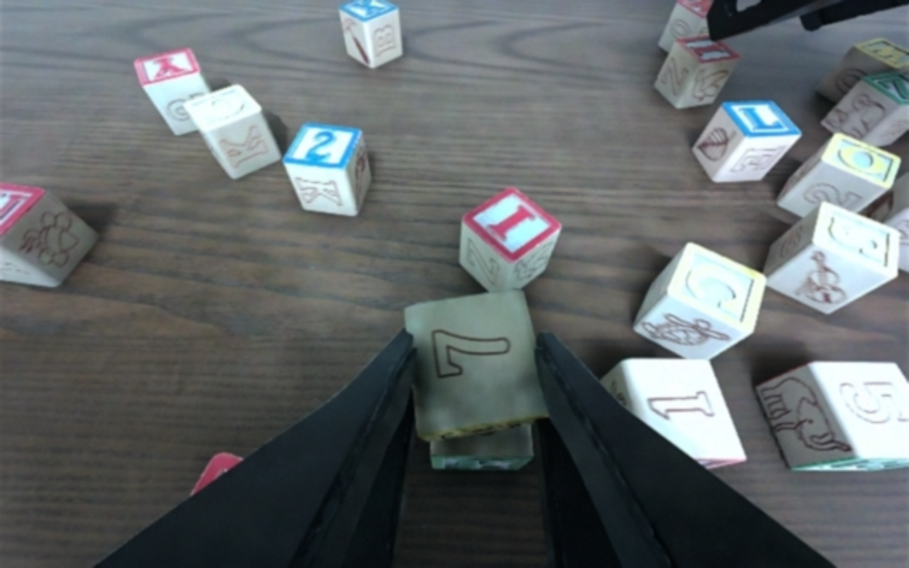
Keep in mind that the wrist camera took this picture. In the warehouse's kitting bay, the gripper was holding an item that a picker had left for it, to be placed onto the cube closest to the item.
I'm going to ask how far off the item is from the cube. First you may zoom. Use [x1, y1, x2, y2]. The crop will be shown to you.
[350, 270, 590, 510]
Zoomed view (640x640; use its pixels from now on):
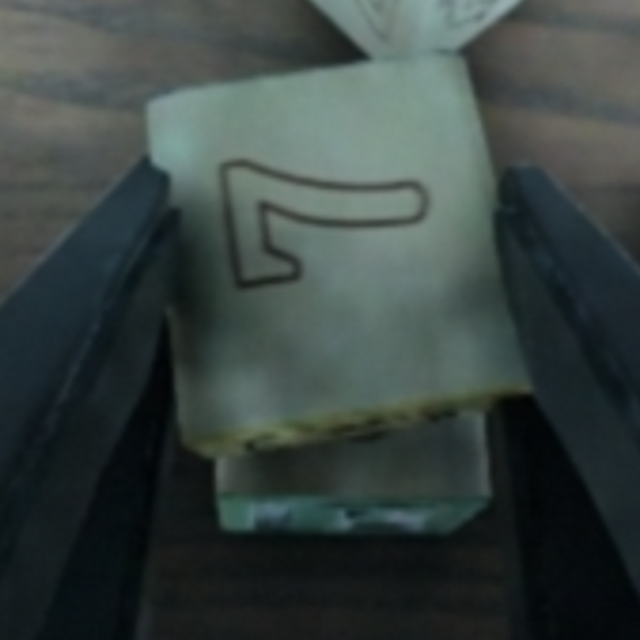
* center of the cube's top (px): (352, 355)
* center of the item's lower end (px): (324, 293)
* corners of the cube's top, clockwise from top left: (230, 227), (466, 232), (491, 502), (219, 498)
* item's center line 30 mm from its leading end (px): (334, 229)
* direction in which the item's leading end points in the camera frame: [0.01, 0.41, 0.91]
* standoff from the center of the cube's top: 4.1 mm
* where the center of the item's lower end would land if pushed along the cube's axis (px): (322, 305)
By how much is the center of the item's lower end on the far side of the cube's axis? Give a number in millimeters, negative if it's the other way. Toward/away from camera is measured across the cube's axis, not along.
4.6
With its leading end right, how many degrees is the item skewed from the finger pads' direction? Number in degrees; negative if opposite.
-1
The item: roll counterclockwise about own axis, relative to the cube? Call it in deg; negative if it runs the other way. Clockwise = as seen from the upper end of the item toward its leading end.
9
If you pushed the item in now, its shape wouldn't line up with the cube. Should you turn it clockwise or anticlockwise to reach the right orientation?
Turn it clockwise.
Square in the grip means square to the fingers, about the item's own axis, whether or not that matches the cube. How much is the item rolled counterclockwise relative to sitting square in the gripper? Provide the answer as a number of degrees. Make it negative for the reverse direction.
11
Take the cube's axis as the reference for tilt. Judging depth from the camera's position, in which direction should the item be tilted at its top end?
Away from the camera's position
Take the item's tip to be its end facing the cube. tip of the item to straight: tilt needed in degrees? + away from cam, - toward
-8°
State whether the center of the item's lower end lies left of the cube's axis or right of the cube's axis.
left
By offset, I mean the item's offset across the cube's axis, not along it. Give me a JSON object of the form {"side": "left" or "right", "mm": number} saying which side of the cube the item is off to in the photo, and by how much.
{"side": "left", "mm": 4.7}
